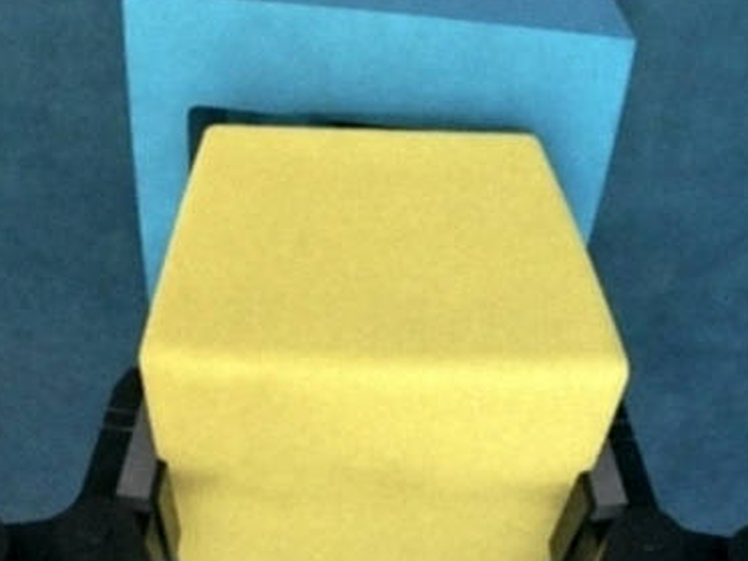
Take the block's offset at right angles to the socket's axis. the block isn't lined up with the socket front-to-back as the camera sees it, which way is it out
forward, toward the camera
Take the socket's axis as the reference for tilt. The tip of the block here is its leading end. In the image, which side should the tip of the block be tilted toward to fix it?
Right
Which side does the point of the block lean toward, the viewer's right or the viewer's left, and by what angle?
The viewer's left, 7°
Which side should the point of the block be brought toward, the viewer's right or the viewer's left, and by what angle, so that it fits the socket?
The viewer's right, 7°
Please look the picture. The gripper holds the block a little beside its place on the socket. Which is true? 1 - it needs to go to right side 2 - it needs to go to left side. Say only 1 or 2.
2
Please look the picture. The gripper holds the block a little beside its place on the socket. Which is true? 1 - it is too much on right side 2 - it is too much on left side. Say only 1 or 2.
1
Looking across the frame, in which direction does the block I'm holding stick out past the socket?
To the right.
